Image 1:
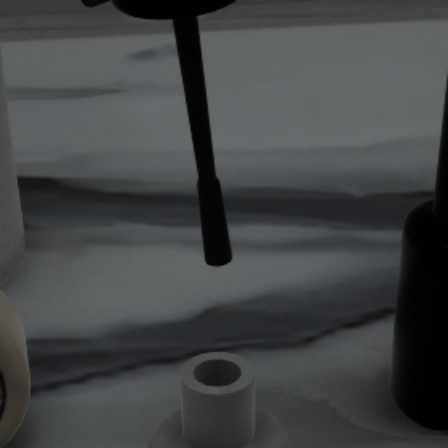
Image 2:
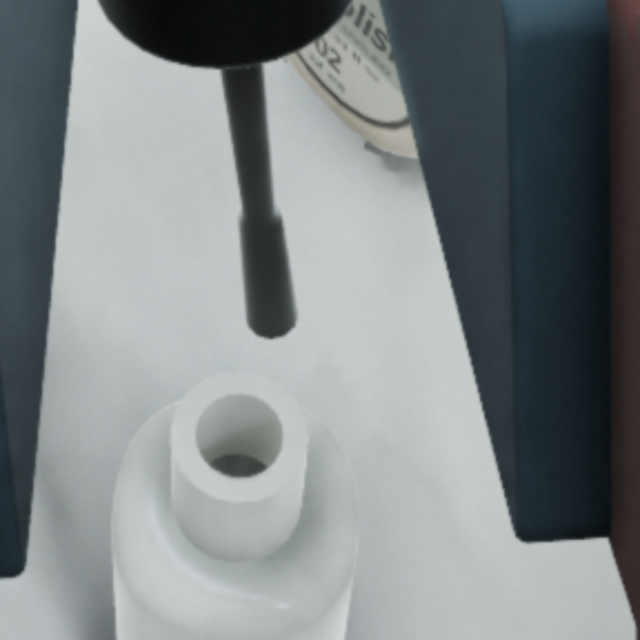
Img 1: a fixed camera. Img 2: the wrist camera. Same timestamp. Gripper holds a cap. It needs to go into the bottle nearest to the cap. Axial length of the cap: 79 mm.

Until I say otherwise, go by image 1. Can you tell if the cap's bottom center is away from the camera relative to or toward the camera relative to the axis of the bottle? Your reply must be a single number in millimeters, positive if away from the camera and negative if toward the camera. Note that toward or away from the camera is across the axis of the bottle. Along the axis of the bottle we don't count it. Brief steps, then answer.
Image 1: bottom at [218, 258], bottle at [217, 372]
Image 2: bottom at [271, 315], bottle at [239, 435]
Let g be the gap along the axis, d the offset away from image 1's camera, and s the offset to the right in image 1
s ≈ 0.6 mm
In image 1 it looks 16.0 mm out along the axis: 0.82 g + 0.57 d = 16.0
In image 2 it looks 2.0 mm across the axis (right is positive): 0.87 d + 0.5 s = 2.0
Solving: g = 18.2 mm, d = 2.0 mm
Final answer: 2.0

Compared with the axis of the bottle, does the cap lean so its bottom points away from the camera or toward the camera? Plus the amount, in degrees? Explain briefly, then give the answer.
Bottom at [218, 258]
30 mm back along its center line: [189, 53]
If it were straight, that would be at [214, 45]
The difference has a component of 5.5 px toward the camera
At about 2.84 px/mm, that's 5.5 / 2.84 = 1.9 mm
Its upper end leans asin(1.9 / 30) = 4° that way, so its bottom points away from the camera
Final answer: Away, 4°

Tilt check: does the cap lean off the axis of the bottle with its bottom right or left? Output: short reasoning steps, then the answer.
Bottom at [218, 258]
30 mm back along its center line: [189, 53]
If it were straight, that would be at [214, 45]
The difference has a component of 24.7 px left
At about 8.07 px/mm, that's 24.7 / 8.07 = 3.1 mm
Its upper end leans asin(3.1 / 30) = 6° that way, so its bottom points right
Final answer: Right
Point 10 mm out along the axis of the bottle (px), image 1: [215, 315]
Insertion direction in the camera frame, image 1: [0.01, 0.79, 0.62]
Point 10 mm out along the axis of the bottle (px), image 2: [242, 373]
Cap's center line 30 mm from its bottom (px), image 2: [239, 49]
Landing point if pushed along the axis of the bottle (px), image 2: [264, 431]
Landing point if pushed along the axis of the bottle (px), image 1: [221, 365]

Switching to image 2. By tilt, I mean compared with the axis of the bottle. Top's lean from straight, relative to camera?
3° away from the camera.

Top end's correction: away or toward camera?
toward
